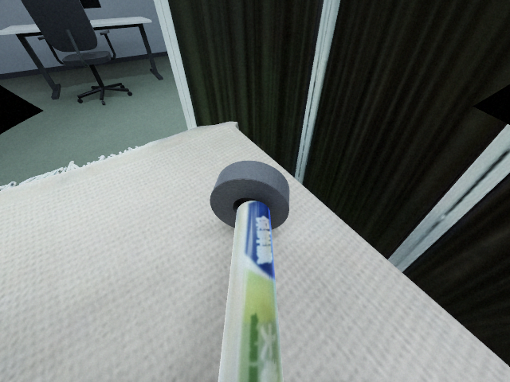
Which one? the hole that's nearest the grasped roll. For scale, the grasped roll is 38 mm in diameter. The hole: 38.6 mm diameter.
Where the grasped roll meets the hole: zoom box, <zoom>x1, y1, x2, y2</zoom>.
<zoom>160, 120, 400, 360</zoom>
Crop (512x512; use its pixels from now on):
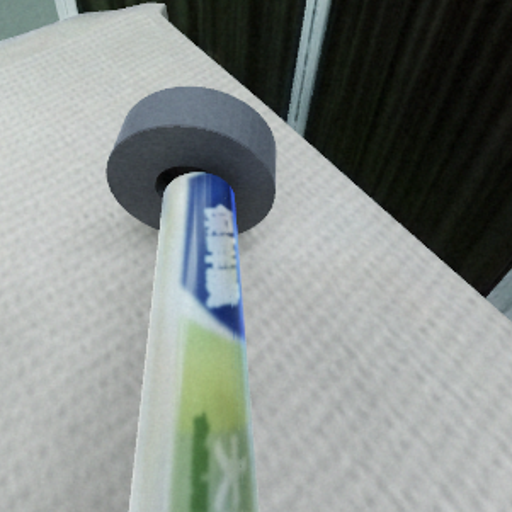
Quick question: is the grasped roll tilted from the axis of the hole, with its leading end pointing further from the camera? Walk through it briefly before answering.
Leading end at (198, 197)
50 mm back along its center line: (197, 274)
If it were straight, that would be at (183, 281)
The difference has a component of 8.3 px nearer to the camera
At about 1.13 px/mm, that's 8.3 / 1.13 = 7.3 mm
Its rear end leans asin(7.3 / 50) = 8° that way, so its leading end points further from the camera
Final answer: yes
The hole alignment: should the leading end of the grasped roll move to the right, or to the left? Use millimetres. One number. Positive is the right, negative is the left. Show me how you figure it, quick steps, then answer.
Leading end at (198, 197), hole at (189, 190)
Gap along the axis ≈ 9.1 mm
Pushed straight in, it lands at (201, 185)
Its miss has a component of 10.8 px to the right
Scale that way ≈ 1.8 px/mm
Offset = 10.8 / 1.8 = 6.0 mm
Final answer: -6.0
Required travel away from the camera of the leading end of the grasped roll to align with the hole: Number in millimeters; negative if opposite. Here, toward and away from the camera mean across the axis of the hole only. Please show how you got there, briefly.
Leading end at (198, 197), hole at (189, 190)
Gap along the axis ≈ 9.1 mm
Pushed straight in, it lands at (201, 185)
Its miss has a component of 7.1 px nearer to the camera
Scale that way ≈ 1.17 px/mm
Offset = 7.1 / 1.17 = 6.1 mm
Final answer: 6.1
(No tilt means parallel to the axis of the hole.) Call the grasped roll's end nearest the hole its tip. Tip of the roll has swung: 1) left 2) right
1
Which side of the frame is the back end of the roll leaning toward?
Right
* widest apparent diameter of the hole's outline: 69 px
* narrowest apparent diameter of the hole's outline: 44 px
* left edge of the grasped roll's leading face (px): (163, 193)
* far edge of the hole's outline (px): (185, 210)
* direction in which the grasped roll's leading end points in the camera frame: [0.00, -0.60, 0.80]
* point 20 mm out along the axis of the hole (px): (183, 218)
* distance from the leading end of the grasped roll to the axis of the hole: 8.5 mm
